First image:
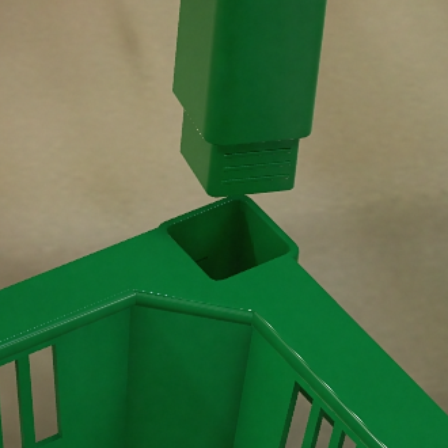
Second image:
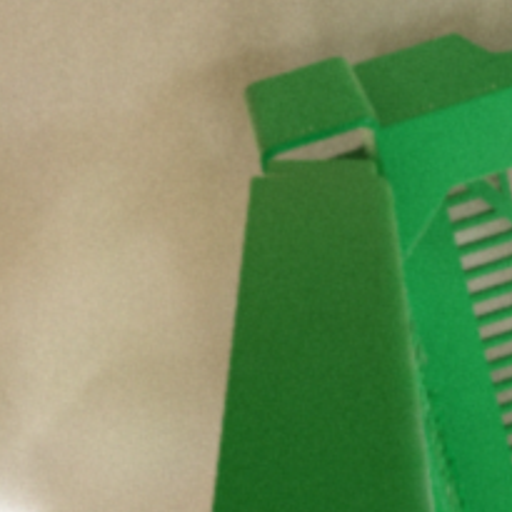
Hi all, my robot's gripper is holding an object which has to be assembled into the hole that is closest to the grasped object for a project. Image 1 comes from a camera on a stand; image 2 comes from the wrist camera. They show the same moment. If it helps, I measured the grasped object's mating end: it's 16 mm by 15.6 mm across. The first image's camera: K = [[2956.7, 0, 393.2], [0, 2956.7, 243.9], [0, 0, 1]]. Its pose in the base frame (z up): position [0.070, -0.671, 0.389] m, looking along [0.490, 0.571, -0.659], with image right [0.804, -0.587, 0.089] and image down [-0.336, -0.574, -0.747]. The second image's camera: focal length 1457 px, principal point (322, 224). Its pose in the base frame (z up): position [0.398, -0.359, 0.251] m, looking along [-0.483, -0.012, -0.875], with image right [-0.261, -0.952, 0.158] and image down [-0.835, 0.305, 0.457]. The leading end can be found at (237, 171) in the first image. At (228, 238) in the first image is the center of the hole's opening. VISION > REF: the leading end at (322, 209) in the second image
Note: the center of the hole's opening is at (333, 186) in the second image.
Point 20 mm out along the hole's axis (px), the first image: (234, 148)
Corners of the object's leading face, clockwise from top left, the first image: (179, 152), (265, 144), (296, 190), (209, 199)
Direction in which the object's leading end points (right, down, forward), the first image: [-0.12, 0.85, 0.52]
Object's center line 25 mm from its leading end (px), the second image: (323, 282)
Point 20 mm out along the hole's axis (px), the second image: (356, 248)
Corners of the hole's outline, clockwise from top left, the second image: (268, 157), (371, 124), (396, 215), (297, 247)
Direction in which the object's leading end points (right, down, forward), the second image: [0.00, -0.38, 0.92]
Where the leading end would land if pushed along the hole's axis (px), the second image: (310, 175)
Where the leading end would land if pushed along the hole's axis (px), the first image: (234, 223)

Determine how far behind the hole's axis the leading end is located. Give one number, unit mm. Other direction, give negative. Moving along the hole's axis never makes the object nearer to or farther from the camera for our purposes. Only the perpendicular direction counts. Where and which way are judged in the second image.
-3

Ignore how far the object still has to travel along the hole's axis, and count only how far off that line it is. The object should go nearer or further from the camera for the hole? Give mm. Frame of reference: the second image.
Further, 3 mm.

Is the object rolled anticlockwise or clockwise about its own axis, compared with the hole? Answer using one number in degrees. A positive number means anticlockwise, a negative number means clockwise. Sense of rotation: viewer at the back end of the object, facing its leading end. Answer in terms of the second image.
-15

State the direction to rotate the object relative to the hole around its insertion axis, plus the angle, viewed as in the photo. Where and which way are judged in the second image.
counterclockwise, 15°

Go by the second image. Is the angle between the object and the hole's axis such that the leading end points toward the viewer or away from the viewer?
Away

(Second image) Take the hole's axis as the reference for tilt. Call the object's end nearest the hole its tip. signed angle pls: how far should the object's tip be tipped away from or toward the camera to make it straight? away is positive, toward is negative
-8°
